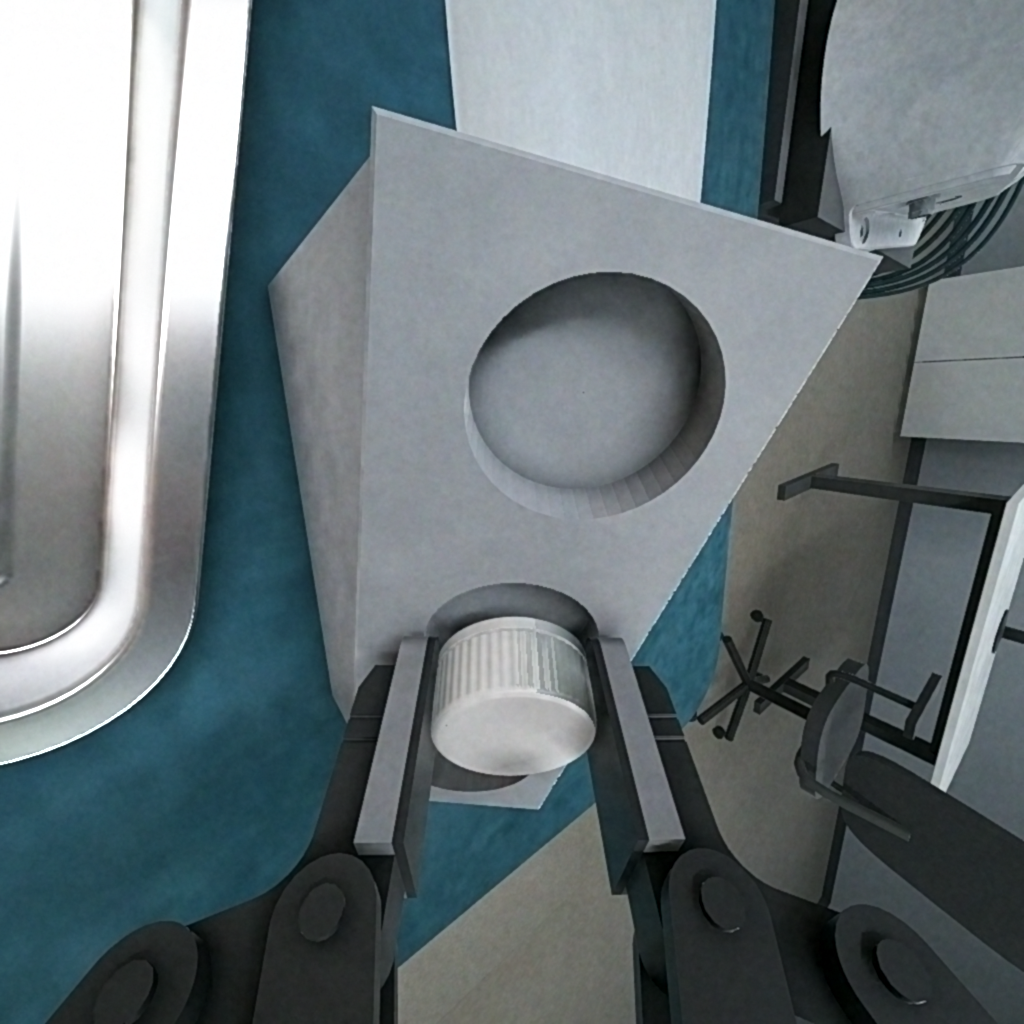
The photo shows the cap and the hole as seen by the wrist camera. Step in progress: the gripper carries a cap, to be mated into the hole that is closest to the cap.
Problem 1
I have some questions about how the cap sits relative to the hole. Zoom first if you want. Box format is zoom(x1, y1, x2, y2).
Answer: zoom(330, 470, 620, 760)
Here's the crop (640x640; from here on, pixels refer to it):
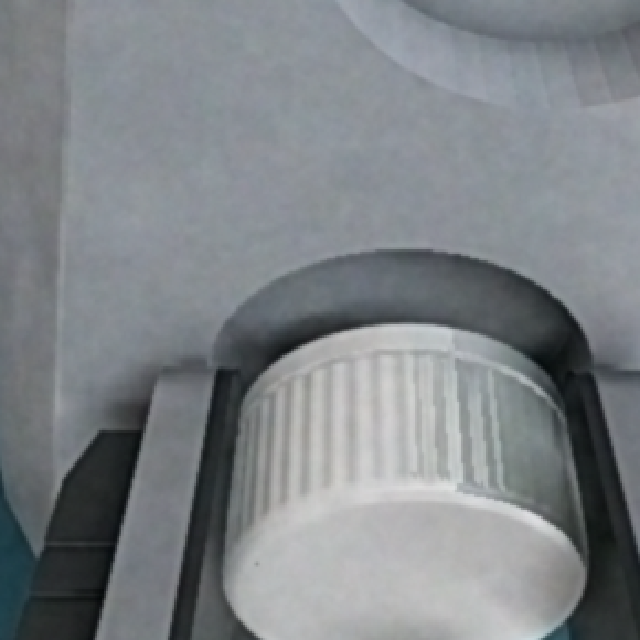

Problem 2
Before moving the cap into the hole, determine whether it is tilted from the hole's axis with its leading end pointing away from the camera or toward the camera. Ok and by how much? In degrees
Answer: 0°

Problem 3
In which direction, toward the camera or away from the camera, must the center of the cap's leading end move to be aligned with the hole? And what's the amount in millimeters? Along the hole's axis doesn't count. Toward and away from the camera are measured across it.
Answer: toward, 3.3 mm

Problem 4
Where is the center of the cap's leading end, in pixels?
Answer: [402, 431]

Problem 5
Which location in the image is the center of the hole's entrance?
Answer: [400, 386]

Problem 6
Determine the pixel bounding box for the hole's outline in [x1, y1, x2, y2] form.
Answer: [206, 250, 594, 495]

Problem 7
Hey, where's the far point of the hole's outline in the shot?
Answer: [402, 496]

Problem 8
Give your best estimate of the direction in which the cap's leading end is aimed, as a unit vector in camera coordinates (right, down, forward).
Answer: [-0.02, -0.59, 0.81]

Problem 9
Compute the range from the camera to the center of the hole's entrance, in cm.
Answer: 10.2 cm

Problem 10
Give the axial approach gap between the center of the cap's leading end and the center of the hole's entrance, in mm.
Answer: 2.8 mm

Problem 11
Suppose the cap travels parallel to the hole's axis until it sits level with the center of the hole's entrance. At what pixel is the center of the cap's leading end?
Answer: [401, 407]
